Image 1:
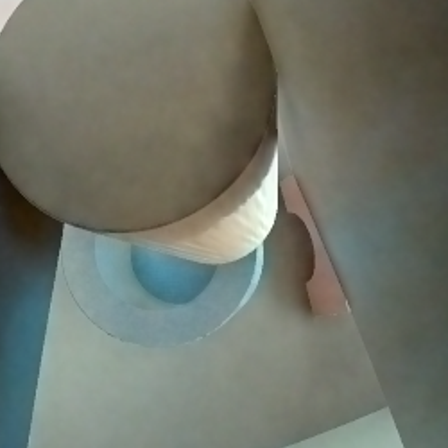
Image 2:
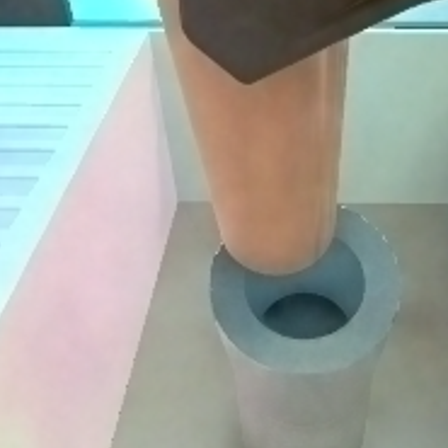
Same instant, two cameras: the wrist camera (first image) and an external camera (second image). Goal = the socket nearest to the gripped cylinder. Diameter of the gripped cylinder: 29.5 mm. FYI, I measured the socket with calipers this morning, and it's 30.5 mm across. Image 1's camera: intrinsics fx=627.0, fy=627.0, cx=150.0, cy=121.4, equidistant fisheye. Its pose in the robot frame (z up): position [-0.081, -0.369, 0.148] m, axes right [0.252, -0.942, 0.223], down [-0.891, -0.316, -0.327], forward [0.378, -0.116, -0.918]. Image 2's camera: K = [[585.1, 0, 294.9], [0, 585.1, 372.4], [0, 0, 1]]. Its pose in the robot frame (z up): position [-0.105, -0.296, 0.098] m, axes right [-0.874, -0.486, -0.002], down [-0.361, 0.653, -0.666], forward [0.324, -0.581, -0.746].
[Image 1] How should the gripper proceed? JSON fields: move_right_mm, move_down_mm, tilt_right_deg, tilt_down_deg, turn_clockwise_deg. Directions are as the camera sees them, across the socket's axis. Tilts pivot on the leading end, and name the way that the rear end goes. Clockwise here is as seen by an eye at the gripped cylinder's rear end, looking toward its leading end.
{"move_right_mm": -14.1, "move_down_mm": 10.5, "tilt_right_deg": 0, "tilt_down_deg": 1, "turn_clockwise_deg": 0}

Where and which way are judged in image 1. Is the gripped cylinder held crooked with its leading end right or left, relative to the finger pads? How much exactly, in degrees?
0.7 degrees left

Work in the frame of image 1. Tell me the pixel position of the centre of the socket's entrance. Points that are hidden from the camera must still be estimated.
[156, 247]

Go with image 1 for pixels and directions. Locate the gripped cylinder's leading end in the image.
[214, 201]

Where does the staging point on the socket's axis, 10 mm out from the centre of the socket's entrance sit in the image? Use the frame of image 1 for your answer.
[148, 244]

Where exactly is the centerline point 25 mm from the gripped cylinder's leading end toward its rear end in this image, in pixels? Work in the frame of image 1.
[201, 184]

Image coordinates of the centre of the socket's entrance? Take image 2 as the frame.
[304, 282]

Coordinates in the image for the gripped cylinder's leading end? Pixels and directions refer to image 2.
[277, 222]

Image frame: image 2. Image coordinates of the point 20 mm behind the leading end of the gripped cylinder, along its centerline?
[272, 174]

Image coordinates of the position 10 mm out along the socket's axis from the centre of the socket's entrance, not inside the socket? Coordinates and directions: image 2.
[304, 263]

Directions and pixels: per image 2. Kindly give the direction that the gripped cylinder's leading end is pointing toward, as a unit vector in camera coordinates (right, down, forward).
[0.02, 0.29, 0.96]

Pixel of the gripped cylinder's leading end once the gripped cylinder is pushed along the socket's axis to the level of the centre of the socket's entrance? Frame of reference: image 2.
[277, 225]

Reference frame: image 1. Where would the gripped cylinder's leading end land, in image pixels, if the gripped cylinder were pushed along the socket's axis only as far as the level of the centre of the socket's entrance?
[214, 201]

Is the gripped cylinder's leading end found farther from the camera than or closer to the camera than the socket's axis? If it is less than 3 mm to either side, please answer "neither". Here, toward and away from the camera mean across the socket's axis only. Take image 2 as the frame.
Farther

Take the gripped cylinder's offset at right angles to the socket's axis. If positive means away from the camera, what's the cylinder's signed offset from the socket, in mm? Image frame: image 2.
+16.4 mm
